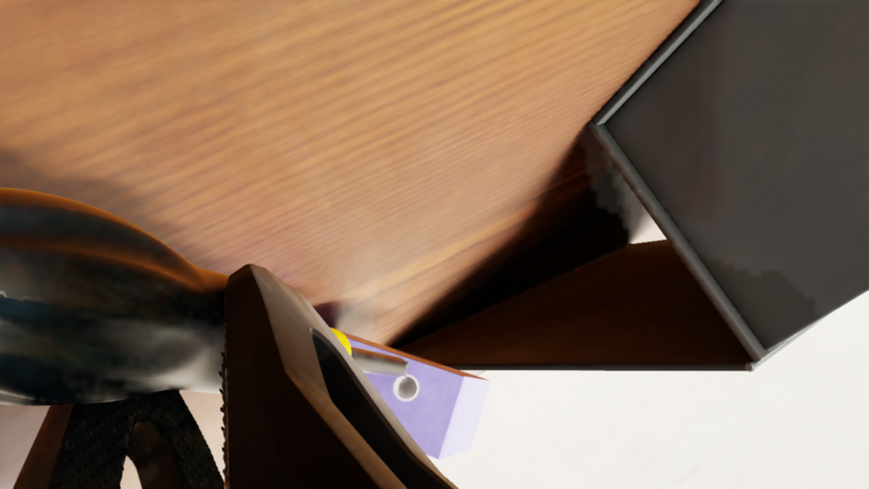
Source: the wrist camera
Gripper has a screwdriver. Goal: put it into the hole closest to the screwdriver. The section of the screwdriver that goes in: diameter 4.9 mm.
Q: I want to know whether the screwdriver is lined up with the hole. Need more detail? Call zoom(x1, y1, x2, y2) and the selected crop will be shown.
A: zoom(360, 300, 500, 440)
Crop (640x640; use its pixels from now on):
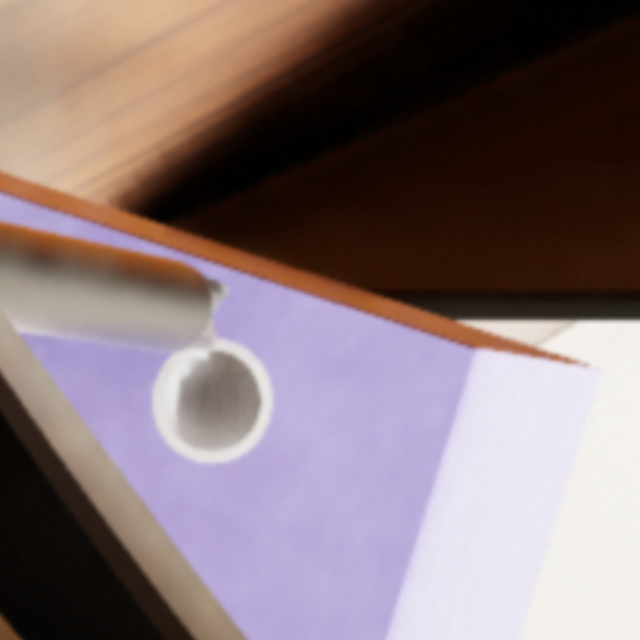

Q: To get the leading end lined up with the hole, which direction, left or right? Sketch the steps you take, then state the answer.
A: Leading end at (204, 313), hole at (212, 400)
Gap along the axis ≈ 20.7 mm
Pushed straight in, it lands at (289, 326)
Its miss has a component of 76.5 px right
Scale that way ≈ 16.52 px/mm
Offset = 76.5 / 16.52 = 4.6 mm
Answer: Left

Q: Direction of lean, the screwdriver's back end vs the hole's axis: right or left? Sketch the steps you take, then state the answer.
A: Leading end at (204, 313)
20 mm back along its center line: (75, 289)
If it were straight, that would be at (107, 298)
The difference has a component of 32.4 px left
At about 19.7 px/mm, that's 32.4 / 19.7 = 1.6 mm
Its back end leans asin(1.6 / 20) = 5° that way, so its leading end points right
Answer: Left

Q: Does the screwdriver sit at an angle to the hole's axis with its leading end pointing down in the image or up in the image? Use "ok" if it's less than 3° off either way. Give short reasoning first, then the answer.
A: Leading end at (204, 313)
20 mm back along its center line: (75, 289)
If it were straight, that would be at (107, 298)
The difference has a component of 9.3 px up in the image
At about 20.58 px/mm, that's 9.3 / 20.58 = 0.5 mm
Its back end leans asin(0.5 / 20) = 1° that way, so its leading end points down in the image
Answer: ok

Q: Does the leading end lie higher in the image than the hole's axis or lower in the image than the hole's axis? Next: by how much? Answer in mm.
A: 4.3 mm higher

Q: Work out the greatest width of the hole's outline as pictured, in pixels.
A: 102

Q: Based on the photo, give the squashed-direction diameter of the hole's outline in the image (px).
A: 97

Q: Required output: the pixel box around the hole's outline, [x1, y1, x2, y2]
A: [163, 350, 260, 451]

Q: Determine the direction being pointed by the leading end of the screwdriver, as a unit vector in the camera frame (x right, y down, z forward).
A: [0.29, 0.20, 0.94]
